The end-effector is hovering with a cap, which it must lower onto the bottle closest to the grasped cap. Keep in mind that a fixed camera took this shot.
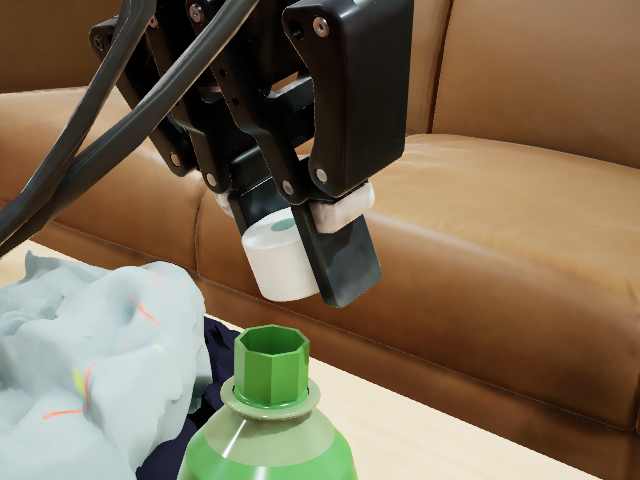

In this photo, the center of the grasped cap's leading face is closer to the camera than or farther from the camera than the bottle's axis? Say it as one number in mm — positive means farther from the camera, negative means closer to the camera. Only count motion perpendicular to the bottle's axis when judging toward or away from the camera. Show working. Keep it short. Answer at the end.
Leading end at (303,278), bottle at (272,340)
Gap along the axis ≈ 18.0 mm
Pushed straight on, it lands at (301,327)
Its miss has a component of 13.6 px farther from the camera
Scale that way ≈ 1.29 px/mm
Offset = 13.6 / 1.29 = 10.5 mm
Final answer: 10.5
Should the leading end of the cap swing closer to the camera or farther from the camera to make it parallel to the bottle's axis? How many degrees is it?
Closer, 4°
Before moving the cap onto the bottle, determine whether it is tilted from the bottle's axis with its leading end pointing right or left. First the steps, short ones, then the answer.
Leading end at (303,278)
20 mm back along its center line: (284,226)
If it were straight, that would be at (305,222)
The difference has a component of 21.1 px left
At about 3.06 px/mm, that's 21.1 / 3.06 = 6.9 mm
Its tail end leans asin(6.9 / 20) = 20° that way, so its leading end points right
Final answer: Right
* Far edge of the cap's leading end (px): (302,260)
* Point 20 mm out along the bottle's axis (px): (273,284)
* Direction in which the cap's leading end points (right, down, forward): [0.31, 0.87, 0.38]
